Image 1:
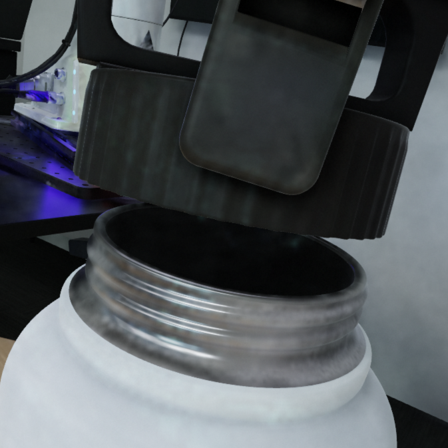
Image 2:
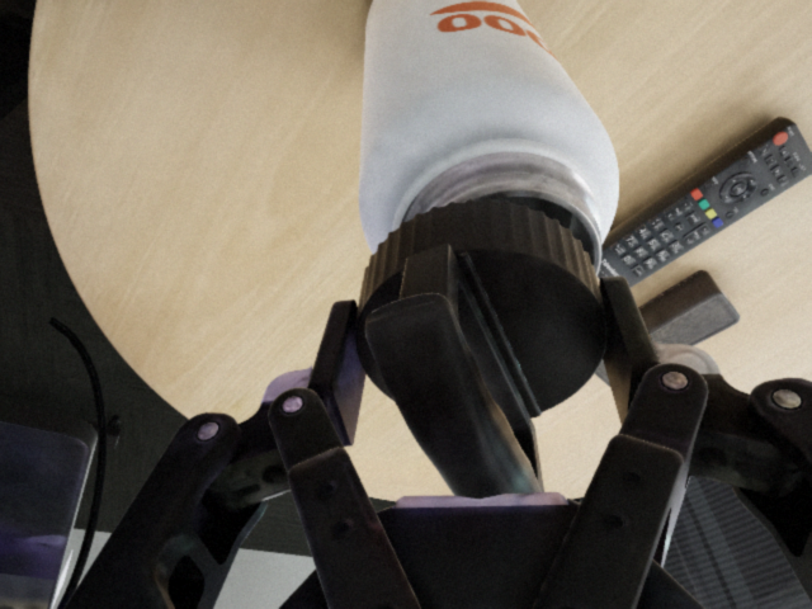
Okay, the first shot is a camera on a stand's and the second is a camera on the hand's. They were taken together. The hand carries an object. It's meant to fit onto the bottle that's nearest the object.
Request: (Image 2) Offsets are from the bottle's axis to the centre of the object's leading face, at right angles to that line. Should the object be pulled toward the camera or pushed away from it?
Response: pulled

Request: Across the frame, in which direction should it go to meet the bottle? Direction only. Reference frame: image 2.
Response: right

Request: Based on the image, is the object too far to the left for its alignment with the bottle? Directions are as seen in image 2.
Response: Yes

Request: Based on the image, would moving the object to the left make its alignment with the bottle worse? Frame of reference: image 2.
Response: Yes

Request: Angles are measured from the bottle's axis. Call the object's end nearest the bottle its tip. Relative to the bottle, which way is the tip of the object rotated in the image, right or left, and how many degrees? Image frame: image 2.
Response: Right, 6 degrees

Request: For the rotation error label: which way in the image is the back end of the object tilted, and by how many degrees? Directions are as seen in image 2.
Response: Left, 6°

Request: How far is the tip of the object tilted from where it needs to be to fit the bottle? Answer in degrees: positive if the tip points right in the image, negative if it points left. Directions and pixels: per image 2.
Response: +6°
